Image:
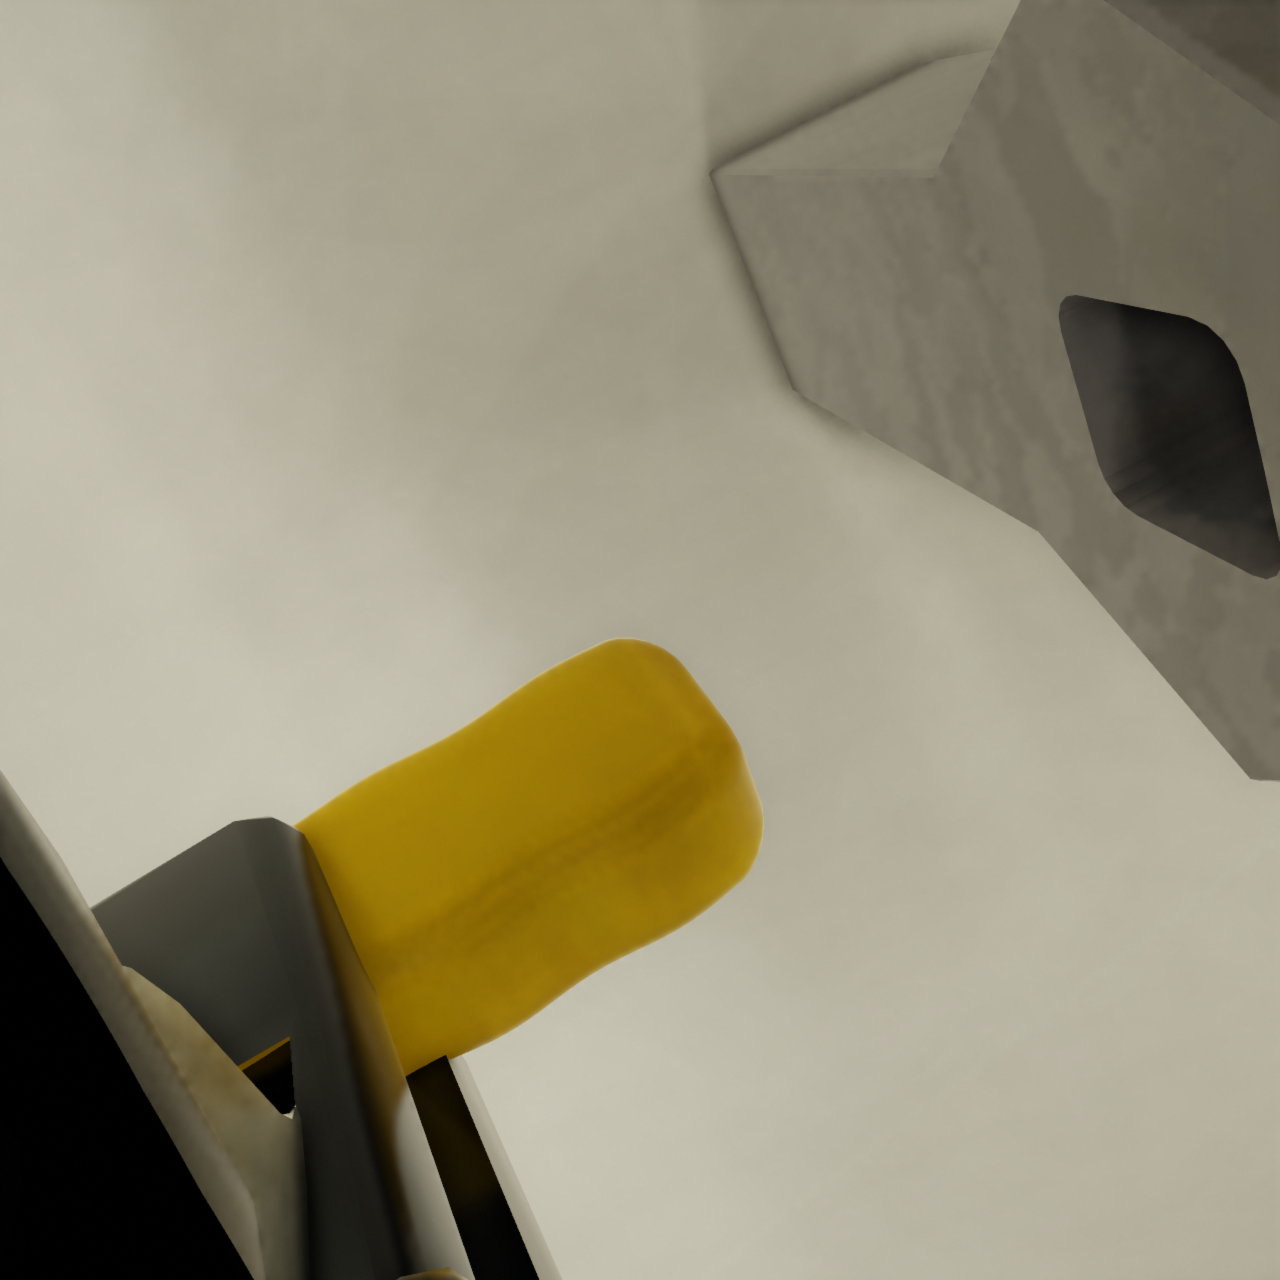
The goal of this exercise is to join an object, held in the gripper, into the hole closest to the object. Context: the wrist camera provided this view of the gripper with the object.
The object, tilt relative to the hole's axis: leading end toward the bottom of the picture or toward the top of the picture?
up
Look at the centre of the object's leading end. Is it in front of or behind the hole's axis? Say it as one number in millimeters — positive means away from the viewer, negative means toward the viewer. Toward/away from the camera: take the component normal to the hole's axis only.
0
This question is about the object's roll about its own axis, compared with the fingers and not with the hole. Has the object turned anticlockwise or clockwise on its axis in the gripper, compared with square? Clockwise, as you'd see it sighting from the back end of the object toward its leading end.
clockwise
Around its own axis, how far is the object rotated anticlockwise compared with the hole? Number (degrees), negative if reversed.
-21
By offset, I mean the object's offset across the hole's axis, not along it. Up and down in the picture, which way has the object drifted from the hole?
Down
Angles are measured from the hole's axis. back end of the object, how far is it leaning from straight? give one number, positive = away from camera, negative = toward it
-4°
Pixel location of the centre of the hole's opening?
(1162, 431)
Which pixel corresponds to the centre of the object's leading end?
(722, 728)
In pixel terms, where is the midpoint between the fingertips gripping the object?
(188, 1045)
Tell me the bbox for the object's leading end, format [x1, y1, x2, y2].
[653, 610, 790, 846]
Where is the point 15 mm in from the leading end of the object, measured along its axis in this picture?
(480, 871)
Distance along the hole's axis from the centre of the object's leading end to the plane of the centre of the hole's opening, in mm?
29 mm
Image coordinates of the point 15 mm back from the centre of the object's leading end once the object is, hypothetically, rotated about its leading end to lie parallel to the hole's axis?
(475, 856)
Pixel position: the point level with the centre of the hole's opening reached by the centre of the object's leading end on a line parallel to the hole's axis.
(1194, 482)
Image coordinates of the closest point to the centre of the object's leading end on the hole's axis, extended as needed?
(693, 673)
